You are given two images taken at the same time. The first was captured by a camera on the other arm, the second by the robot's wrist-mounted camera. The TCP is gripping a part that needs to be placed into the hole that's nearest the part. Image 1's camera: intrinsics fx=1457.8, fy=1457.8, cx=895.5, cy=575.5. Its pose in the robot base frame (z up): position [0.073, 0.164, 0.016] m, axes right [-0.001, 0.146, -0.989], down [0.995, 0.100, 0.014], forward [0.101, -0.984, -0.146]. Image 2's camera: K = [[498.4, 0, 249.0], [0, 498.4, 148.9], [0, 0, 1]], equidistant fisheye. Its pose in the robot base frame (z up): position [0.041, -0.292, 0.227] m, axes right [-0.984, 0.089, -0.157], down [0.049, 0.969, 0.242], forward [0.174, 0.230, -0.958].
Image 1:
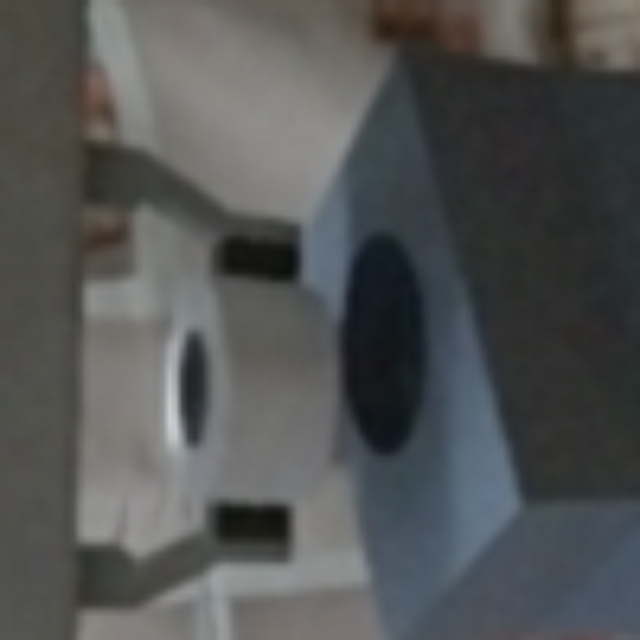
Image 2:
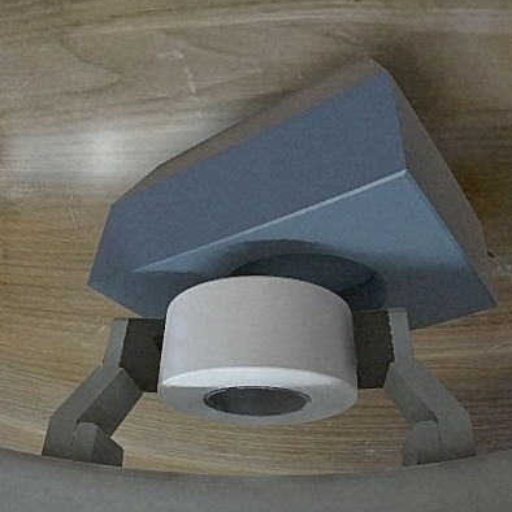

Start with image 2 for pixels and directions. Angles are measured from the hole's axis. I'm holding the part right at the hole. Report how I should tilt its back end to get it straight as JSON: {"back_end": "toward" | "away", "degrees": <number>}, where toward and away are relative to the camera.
{"back_end": "away", "degrees": 2}

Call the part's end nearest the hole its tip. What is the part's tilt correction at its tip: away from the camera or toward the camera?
The tip needs 2° toward the camera.

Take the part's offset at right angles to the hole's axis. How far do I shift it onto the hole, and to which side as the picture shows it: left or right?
14 mm to the right

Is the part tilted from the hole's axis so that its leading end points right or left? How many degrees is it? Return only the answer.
Left, 3°

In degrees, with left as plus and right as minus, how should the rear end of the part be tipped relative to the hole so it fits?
+3°

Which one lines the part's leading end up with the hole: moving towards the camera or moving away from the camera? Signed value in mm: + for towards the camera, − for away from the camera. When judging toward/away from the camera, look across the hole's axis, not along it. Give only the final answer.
-11

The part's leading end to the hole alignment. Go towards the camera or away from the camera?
Away
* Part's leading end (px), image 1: (303, 395)
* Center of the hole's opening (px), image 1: (381, 345)
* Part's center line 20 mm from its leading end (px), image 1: (215, 389)
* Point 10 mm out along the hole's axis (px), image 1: (339, 344)
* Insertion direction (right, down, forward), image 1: [0.76, -0.06, 0.65]
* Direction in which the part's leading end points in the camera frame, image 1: [0.77, 0.00, 0.63]
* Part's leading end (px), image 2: (259, 321)
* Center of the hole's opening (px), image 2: (305, 297)
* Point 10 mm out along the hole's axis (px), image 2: (304, 325)
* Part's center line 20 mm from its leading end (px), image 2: (257, 386)
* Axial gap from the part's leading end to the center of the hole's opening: 15 mm
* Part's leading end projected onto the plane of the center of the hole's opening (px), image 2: (263, 278)
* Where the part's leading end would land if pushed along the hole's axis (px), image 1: (363, 396)

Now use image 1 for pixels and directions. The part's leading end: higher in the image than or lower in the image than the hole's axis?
Lower

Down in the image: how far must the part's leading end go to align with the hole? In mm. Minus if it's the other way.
-12

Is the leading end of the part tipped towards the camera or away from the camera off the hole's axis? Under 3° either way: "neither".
neither
